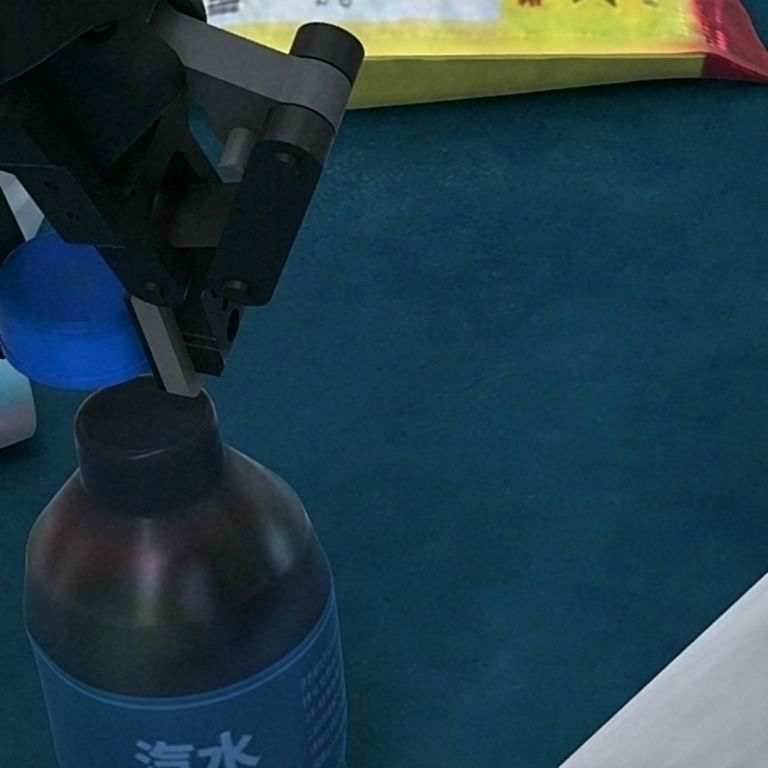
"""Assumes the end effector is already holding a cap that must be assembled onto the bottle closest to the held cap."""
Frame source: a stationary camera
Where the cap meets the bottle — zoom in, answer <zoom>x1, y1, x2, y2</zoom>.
<zoom>0, 240, 310, 550</zoom>
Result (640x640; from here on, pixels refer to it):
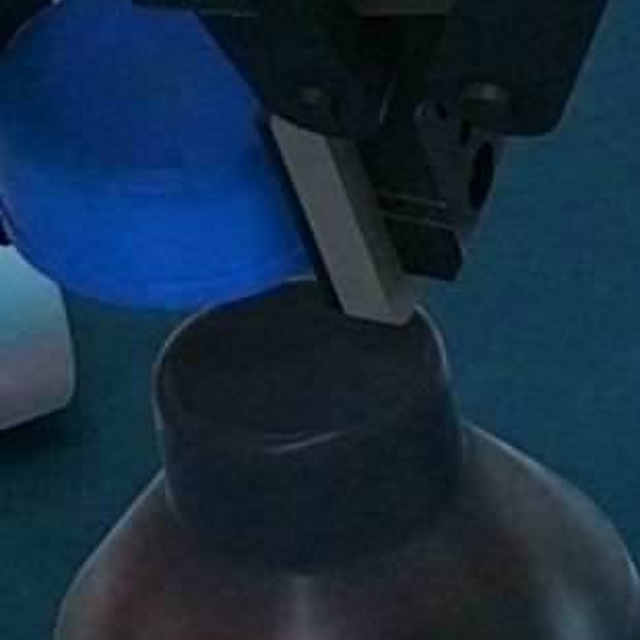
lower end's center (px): [183, 195]
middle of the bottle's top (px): [294, 355]
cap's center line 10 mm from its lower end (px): [174, 110]
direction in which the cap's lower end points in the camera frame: [0.02, 0.78, 0.63]
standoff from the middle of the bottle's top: 15.3 mm
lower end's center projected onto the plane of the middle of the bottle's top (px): [207, 323]
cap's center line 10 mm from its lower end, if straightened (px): [167, 109]

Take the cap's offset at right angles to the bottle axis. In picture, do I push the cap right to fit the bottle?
Yes

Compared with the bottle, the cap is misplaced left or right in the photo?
Left

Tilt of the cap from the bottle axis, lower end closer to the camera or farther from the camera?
farther

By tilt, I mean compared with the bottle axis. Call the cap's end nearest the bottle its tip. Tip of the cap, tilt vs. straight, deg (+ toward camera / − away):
-2.1°

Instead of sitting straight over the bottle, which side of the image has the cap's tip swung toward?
Left

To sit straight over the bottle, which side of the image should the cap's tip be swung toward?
Right

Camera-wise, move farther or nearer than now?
Nearer

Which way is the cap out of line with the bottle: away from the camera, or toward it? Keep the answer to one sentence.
It is out of line away from the camera.
